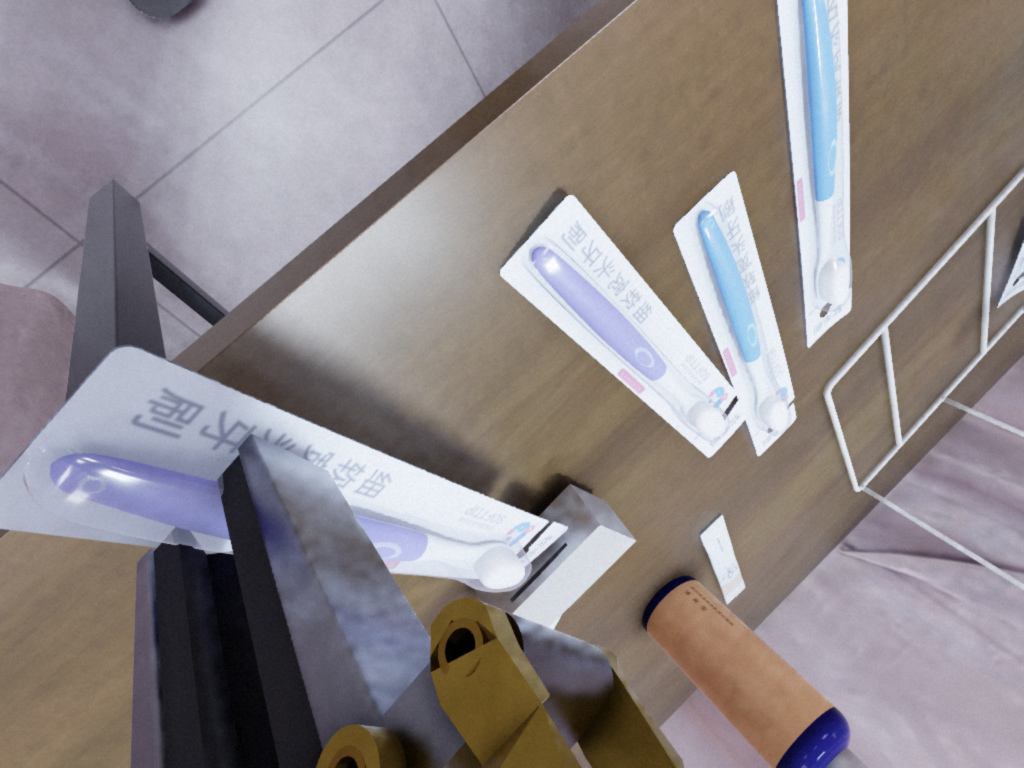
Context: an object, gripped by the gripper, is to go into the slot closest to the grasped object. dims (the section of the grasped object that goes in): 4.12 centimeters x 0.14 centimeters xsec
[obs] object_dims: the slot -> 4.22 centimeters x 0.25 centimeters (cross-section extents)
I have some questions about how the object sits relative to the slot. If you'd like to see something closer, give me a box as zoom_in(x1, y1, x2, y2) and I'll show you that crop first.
zoom_in(240, 350, 600, 710)
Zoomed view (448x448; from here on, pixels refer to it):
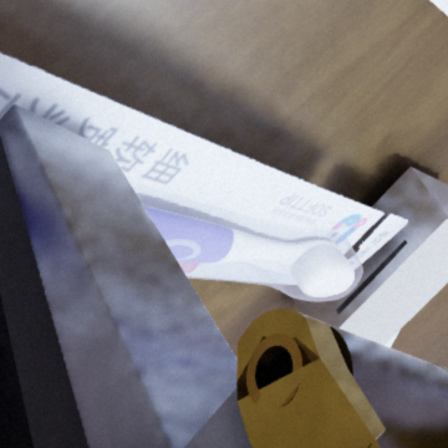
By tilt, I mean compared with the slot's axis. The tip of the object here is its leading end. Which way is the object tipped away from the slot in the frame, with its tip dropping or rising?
rising
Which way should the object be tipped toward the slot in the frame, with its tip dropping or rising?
dropping
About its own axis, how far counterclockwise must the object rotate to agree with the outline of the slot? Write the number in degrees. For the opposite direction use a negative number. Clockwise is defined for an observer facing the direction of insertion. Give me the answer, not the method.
1
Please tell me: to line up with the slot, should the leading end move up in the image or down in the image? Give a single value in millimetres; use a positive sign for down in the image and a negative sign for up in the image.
8.9
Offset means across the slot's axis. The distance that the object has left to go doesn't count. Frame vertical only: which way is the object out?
Toward the top
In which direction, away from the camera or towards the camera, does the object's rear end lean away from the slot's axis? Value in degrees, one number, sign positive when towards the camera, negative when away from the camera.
15
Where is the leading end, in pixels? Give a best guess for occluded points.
[372, 253]
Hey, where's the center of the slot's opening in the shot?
[371, 277]
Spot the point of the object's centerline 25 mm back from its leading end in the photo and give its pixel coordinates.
[347, 247]
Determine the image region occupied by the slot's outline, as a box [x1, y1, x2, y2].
[337, 240, 405, 313]
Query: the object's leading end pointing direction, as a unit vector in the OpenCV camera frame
[0.42, 0.34, 0.84]
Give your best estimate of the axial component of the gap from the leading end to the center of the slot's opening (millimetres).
3.4
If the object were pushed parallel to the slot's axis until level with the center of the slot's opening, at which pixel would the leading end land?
[377, 255]
